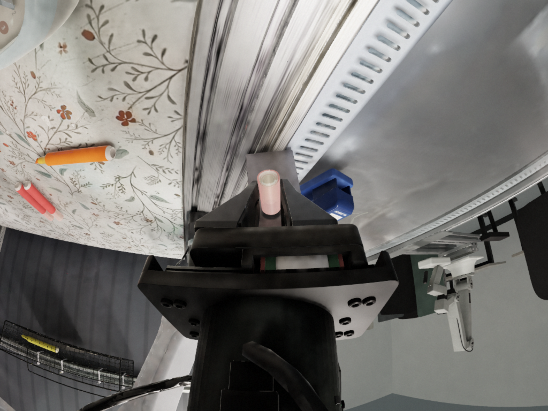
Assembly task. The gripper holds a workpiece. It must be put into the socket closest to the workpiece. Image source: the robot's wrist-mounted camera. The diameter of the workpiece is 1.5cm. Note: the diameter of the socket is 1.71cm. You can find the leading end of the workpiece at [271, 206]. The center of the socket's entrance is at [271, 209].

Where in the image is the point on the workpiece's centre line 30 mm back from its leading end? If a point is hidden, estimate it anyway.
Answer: [268, 182]
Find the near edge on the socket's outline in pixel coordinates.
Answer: [271, 219]
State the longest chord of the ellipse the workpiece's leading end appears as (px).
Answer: 20 px
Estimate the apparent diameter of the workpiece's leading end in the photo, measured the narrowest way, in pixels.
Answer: 17 px
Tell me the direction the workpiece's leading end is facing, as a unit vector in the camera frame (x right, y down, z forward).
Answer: [0.04, 0.53, 0.85]
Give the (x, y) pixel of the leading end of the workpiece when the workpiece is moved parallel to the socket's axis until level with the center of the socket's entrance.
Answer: [271, 209]
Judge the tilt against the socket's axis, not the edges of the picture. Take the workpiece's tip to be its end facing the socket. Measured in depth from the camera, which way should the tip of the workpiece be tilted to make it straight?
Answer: Away from the camera
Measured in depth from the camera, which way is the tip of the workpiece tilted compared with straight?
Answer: Toward the camera
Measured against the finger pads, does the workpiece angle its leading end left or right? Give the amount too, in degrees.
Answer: Left, 0.1°
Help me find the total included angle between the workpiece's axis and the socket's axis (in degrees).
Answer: 7.1°
